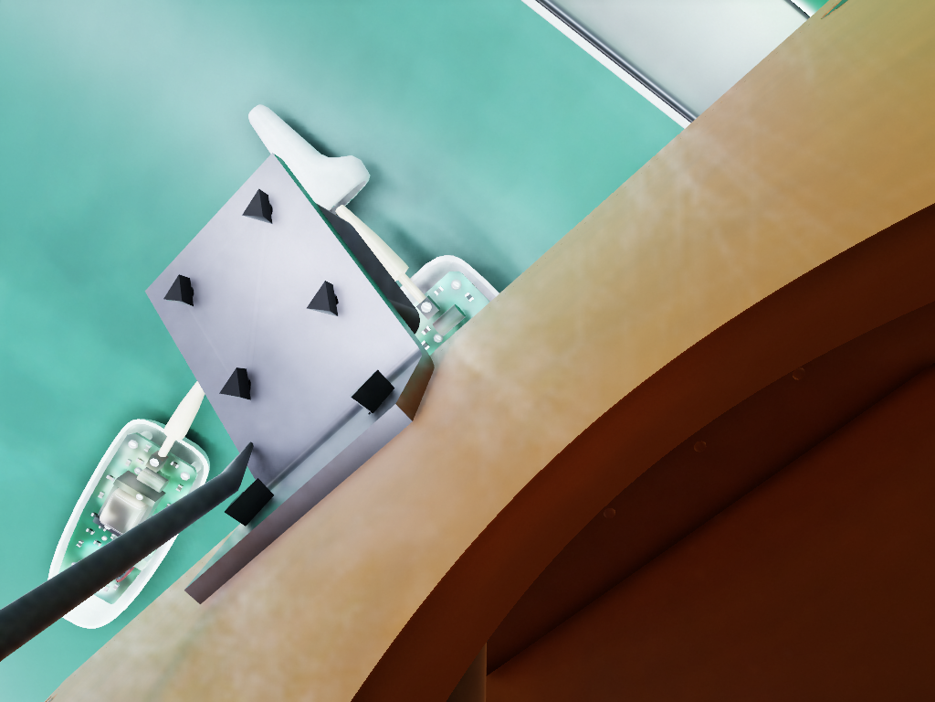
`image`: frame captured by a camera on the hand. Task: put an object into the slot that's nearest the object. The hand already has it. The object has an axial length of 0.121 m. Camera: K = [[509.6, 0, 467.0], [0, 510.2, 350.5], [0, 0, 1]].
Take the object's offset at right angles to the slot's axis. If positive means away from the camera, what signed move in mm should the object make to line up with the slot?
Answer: +9.9 mm

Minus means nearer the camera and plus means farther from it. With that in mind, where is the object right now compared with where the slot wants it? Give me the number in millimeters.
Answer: -9.9 mm

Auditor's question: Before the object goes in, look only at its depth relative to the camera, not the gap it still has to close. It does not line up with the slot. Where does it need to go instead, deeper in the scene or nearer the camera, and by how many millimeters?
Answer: Deeper in the scene, 9.9 mm
